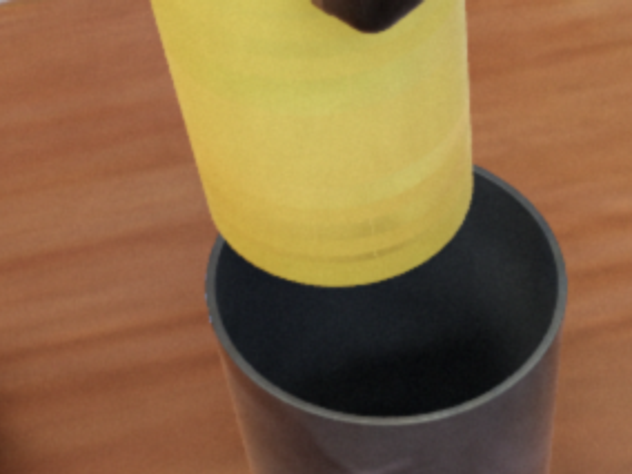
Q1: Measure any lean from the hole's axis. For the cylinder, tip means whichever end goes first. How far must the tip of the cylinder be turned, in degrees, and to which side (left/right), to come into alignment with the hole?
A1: 1.8 degrees, left
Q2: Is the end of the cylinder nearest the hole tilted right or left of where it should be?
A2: right
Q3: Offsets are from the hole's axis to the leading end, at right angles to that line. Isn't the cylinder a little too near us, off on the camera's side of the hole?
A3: No
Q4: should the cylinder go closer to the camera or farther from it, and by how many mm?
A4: closer to the camera, 1.0 mm
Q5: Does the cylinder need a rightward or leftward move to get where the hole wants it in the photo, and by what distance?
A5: Rightward, 4.5 mm
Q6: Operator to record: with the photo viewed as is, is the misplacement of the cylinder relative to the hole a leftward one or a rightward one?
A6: Leftward
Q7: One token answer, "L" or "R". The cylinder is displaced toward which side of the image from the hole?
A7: L
